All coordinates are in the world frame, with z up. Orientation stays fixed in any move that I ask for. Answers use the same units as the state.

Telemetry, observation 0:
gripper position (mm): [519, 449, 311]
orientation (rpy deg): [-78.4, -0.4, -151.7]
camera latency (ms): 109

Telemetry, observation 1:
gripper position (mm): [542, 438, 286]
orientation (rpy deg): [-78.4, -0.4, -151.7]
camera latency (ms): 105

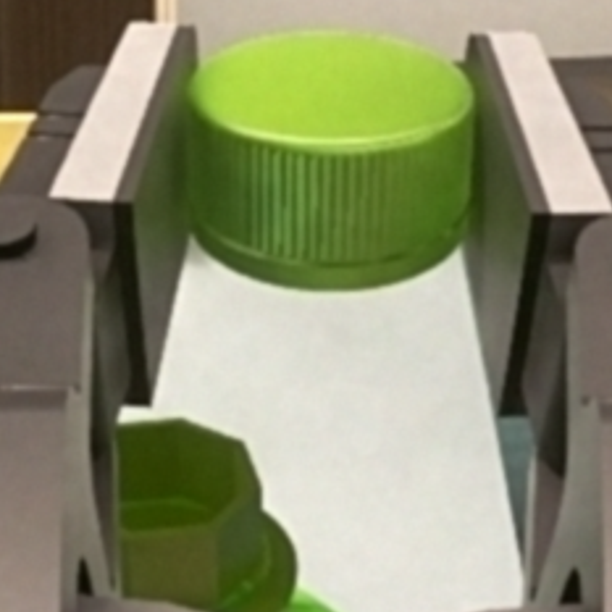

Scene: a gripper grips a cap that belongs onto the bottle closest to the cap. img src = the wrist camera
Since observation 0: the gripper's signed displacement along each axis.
[23, -11, -25]

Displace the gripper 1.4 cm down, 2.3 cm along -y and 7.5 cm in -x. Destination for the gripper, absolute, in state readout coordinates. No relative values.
[467, 415, 272]

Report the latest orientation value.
[-78.4, -0.4, -151.7]
